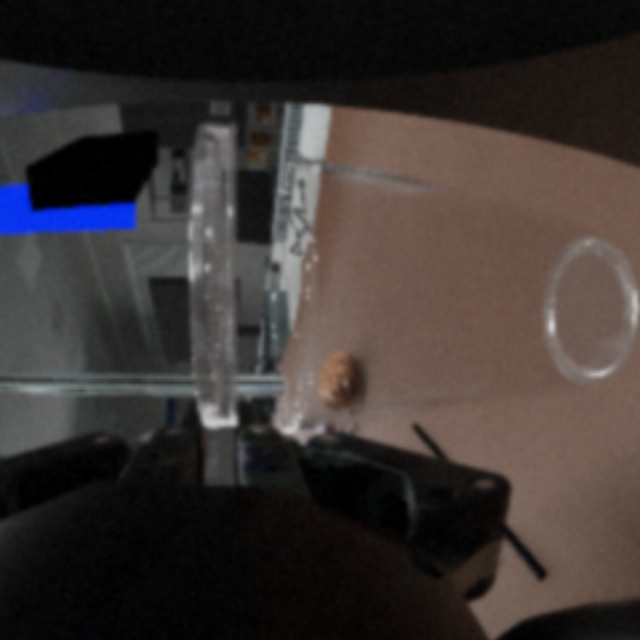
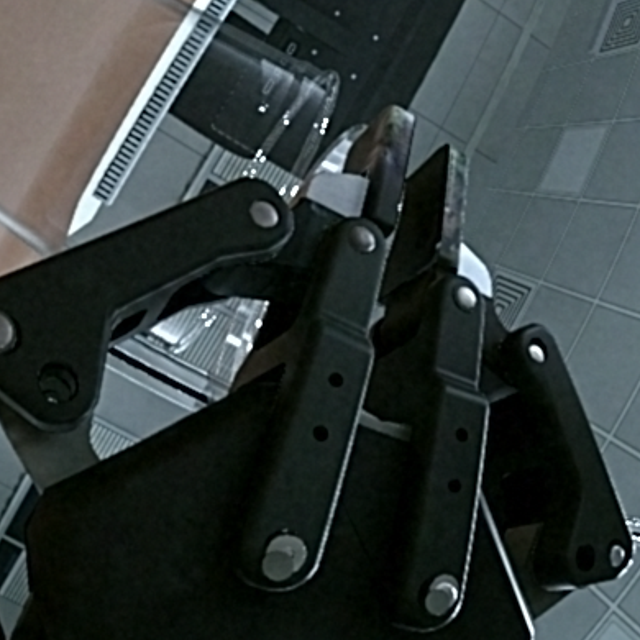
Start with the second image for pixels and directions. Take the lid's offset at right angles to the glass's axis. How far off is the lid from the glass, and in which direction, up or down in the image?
10.2 mm down
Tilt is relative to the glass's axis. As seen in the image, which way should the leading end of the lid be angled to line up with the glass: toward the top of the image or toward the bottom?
top
